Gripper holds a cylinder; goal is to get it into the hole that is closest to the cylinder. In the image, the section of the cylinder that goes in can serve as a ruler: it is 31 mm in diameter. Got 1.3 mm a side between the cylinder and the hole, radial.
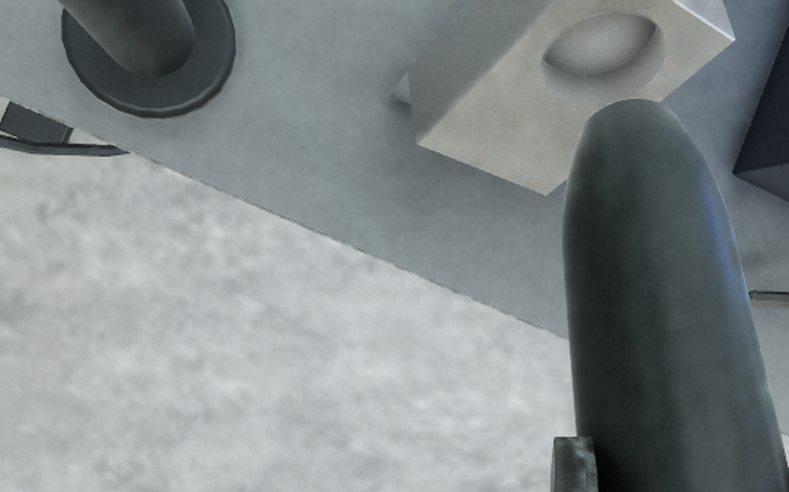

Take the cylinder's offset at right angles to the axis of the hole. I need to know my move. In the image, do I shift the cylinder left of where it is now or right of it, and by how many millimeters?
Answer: Left of it, 2.0 mm

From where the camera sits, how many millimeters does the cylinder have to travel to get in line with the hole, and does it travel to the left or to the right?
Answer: 2.0 mm, to the left

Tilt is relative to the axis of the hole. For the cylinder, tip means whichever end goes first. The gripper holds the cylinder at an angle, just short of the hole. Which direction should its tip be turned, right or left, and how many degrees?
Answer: Left, 3 degrees

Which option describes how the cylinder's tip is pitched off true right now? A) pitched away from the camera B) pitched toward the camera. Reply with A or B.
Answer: A
